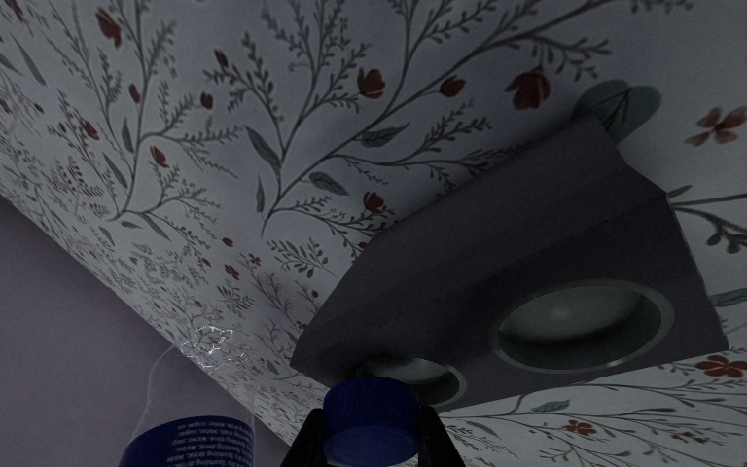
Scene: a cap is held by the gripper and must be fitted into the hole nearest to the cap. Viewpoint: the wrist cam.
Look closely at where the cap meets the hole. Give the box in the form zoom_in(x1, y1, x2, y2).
zoom_in(250, 157, 560, 467)
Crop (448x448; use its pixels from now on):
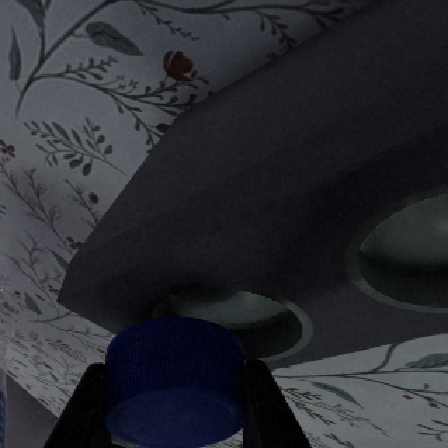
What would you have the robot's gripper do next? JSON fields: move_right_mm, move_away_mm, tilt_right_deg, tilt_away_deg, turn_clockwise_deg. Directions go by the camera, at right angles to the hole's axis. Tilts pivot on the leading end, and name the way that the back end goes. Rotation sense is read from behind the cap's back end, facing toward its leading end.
{"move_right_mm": 11.0, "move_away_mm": -0.4, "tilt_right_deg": -8, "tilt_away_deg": 6, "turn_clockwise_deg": 0}
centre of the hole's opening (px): (225, 327)
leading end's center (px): (174, 356)
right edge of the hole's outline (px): (301, 336)
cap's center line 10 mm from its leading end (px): (175, 408)
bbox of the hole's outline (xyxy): [151, 288, 302, 359]
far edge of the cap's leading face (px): (175, 389)
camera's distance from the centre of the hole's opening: 10.7 cm
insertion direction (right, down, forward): [0.11, -0.61, 0.78]
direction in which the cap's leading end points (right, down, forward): [-0.03, -0.53, 0.85]
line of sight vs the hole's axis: 66 degrees
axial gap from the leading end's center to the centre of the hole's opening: 0.71 cm
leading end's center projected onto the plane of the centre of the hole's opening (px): (178, 323)
